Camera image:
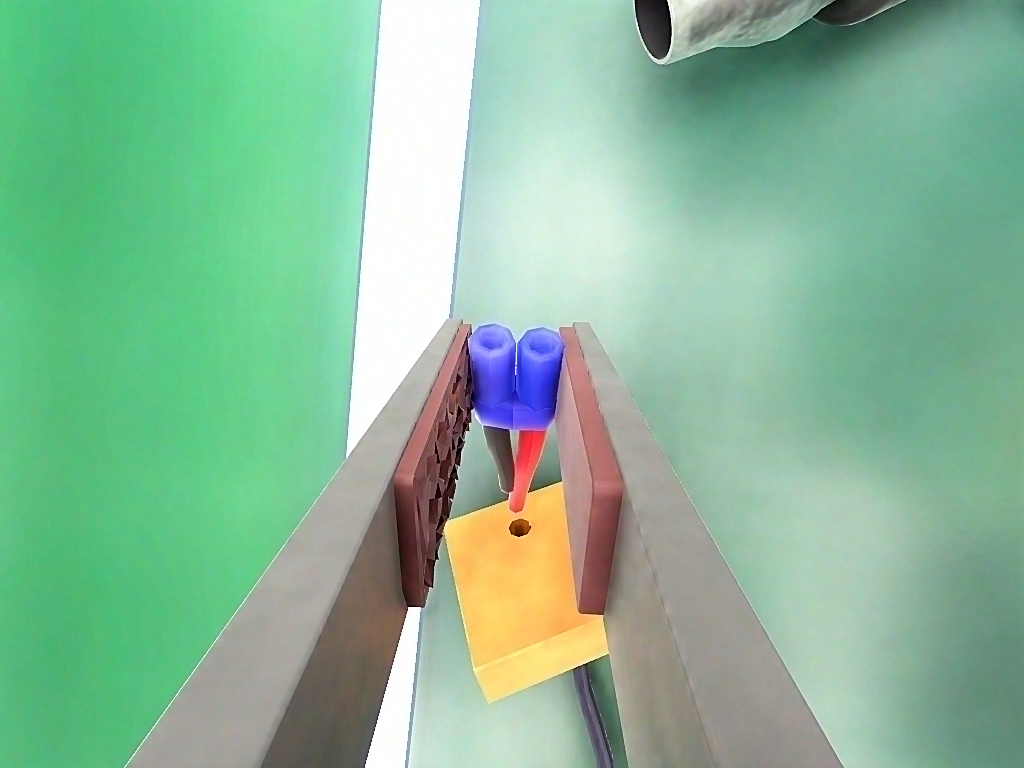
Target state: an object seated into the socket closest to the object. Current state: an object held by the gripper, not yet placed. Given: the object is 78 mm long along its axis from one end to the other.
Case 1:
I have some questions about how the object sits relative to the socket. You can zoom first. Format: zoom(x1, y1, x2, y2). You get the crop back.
zoom(450, 440, 610, 600)
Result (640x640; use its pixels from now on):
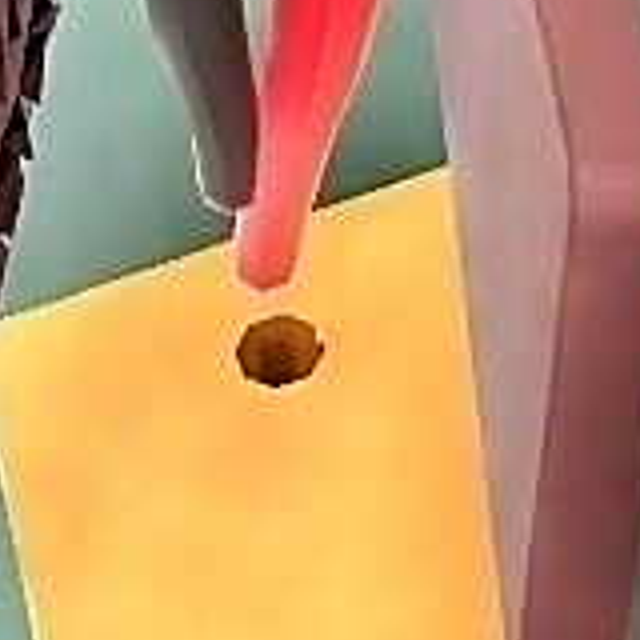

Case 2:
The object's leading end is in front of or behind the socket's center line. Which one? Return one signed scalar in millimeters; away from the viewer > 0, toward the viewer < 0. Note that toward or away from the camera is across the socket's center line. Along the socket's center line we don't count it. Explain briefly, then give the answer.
Leading end at [265, 273], socket at [279, 350]
Gap along the axis ≈ 10.2 mm
Pushed straight in, it lands at [282, 352]
Its miss has a component of 2.8 px toward the viewer
Scale that way ≈ 10.04 px/mm
Offset = 2.8 / 10.04 = 0.3 mm
Final answer: -0.3

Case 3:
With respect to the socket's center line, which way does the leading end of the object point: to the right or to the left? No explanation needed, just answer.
left

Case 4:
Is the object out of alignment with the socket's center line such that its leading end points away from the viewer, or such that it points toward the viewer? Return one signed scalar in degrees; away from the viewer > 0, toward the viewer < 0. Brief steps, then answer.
If it were straight, the object would be seen about 39° from end-on
It's seen about 22° from end-on
Its back end leans 39 - 22 = 17° toward the viewer, so its leading end points away from the viewer
Final answer: 17
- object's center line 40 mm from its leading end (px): [276, 23]
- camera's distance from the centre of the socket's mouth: 15.7 cm
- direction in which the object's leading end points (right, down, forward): [-0.01, 0.61, 0.79]
